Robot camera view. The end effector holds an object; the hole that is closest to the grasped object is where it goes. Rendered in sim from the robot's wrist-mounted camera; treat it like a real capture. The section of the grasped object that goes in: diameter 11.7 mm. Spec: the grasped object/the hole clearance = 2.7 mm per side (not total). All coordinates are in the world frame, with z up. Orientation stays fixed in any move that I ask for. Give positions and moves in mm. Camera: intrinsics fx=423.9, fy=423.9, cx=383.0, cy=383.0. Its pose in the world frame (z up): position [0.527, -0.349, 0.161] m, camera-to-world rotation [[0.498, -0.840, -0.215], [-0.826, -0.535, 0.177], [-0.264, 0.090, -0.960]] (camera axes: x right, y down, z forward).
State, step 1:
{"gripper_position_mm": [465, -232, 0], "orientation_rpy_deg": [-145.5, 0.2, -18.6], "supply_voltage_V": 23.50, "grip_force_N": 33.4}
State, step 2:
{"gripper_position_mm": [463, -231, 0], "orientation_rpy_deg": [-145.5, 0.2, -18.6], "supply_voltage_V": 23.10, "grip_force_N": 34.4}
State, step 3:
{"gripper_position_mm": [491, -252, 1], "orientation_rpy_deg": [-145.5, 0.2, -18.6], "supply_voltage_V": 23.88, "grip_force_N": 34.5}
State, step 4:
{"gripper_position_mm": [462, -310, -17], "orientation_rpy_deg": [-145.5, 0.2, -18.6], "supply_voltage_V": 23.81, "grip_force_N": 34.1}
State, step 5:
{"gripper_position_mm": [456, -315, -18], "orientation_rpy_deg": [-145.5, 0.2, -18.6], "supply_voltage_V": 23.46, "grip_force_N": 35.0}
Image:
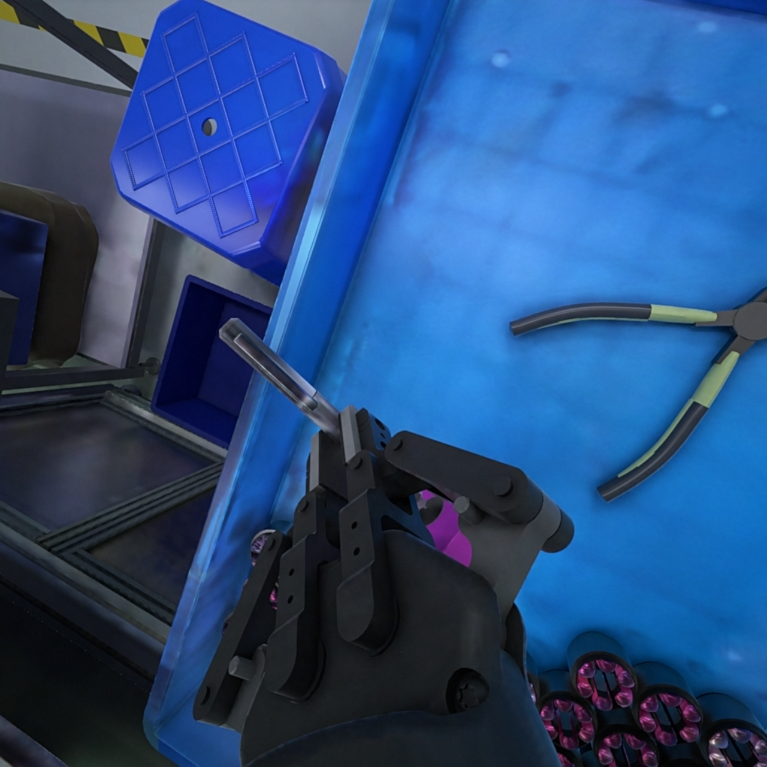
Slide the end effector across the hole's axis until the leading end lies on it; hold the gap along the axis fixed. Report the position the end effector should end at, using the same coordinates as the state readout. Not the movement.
[455, -314, -20]
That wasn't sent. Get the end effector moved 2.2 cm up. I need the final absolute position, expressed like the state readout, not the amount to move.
[456, -315, 4]
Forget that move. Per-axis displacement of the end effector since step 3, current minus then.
[-35, -63, -19]
